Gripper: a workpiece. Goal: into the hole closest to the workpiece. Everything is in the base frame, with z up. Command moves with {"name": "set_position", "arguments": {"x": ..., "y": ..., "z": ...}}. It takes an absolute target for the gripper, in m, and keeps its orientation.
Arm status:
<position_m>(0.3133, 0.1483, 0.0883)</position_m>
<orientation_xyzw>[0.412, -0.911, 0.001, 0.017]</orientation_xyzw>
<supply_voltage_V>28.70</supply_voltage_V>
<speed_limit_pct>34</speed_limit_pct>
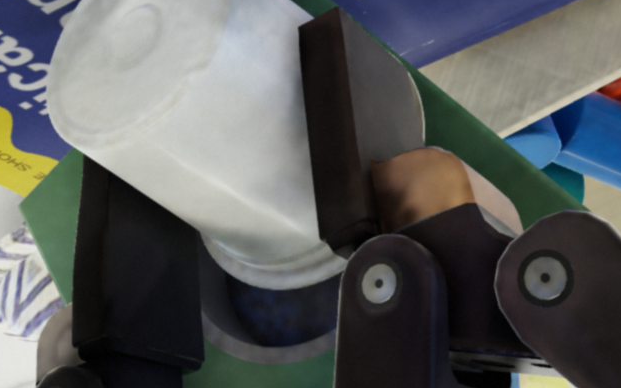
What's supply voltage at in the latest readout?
28.70 V
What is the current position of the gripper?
(0.3133, 0.1483, 0.0883)
